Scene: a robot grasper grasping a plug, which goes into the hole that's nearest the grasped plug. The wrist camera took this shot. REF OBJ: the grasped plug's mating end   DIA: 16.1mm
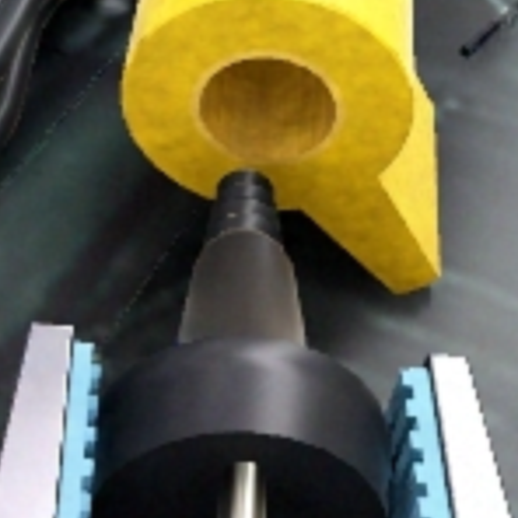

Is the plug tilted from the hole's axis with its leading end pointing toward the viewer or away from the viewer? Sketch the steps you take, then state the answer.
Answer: Leading end at (245, 181)
50 mm back along its center line: (239, 436)
If it were straight, that would be at (214, 483)
The difference has a component of 42.8 px toward the viewer
At about 4.95 px/mm, that's 42.8 / 4.95 = 8.6 mm
Its tail end leans asin(8.6 / 50) = 10° that way, so its leading end points away from the viewer
=> away
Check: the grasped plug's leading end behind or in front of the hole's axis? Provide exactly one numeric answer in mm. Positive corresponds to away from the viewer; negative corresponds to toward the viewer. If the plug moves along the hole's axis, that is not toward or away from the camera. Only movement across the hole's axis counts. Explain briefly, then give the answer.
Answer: Leading end at (245, 181), hole at (267, 110)
Gap along the axis ≈ 2.4 mm
Pushed straight in, it lands at (246, 169)
Its miss has a component of 61.4 px away from the viewer
Scale that way ≈ 5.17 px/mm
Offset = 61.4 / 5.17 = 11.9 mm
=> 11.9
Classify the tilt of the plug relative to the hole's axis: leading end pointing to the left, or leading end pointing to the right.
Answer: left
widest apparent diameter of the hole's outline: 138 px
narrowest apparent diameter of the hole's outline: 102 px
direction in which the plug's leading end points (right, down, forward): [-0.04, -0.57, 0.82]
